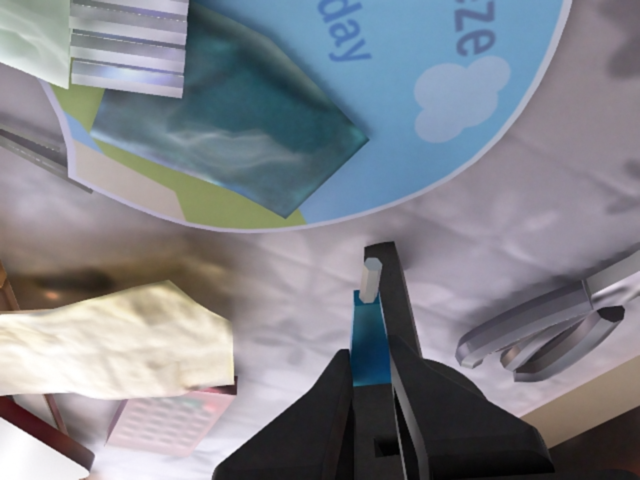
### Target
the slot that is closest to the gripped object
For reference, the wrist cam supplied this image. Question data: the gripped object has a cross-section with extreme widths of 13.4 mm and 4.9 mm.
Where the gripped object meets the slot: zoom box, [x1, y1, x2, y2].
[210, 200, 490, 480]
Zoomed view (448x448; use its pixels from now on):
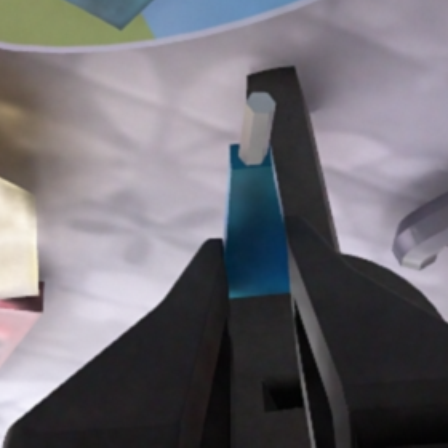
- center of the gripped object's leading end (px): [258, 285]
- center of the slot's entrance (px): [302, 389]
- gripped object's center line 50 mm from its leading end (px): [252, 113]
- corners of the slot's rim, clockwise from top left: [261, 377], [340, 366], [345, 401], [264, 412]
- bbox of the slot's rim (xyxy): [261, 366, 345, 412]
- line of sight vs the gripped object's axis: 30 degrees
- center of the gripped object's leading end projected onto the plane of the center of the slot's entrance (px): [287, 351]
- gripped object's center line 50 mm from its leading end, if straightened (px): [184, 122]
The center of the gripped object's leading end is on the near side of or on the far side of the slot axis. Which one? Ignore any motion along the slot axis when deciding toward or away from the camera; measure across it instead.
far side
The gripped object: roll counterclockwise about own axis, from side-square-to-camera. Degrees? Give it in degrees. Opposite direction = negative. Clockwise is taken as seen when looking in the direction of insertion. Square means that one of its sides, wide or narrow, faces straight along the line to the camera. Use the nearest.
+1
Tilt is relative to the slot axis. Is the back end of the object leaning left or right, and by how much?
Right, 11°
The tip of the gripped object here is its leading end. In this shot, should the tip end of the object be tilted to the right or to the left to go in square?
It should be tilted to the right.
